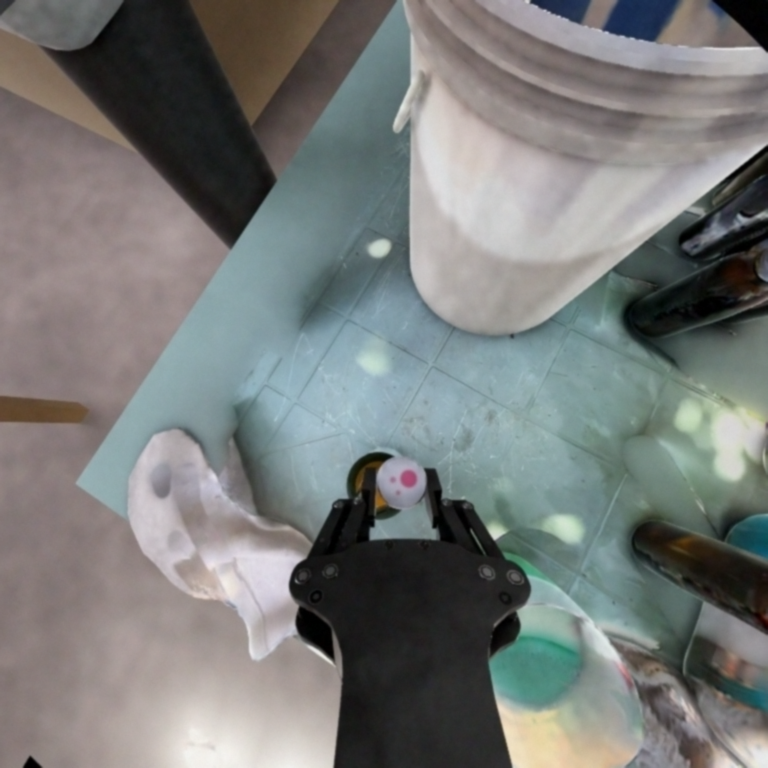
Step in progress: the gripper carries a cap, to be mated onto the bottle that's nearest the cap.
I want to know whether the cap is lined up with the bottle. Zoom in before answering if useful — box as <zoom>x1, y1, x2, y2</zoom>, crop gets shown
<zoom>330, 400, 470, 540</zoom>
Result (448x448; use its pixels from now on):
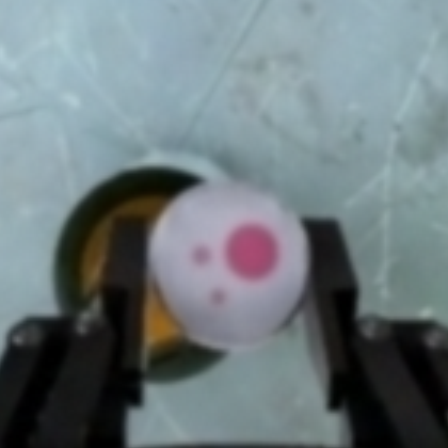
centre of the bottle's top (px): (142, 309)
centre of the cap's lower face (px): (223, 257)
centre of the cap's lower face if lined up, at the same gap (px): (139, 317)

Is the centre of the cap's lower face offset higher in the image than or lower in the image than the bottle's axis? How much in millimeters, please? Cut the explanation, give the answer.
higher, 11 mm
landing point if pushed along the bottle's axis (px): (223, 252)
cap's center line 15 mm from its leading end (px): (229, 262)

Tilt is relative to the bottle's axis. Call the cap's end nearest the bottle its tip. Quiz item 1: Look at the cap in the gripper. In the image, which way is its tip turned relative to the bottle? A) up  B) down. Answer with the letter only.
B
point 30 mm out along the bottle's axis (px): (126, 350)

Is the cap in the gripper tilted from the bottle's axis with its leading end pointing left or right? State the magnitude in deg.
left, 4.0°

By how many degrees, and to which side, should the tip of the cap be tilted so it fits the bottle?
4.0° to the right
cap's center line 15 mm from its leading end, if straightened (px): (223, 272)
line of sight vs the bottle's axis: 13.3°
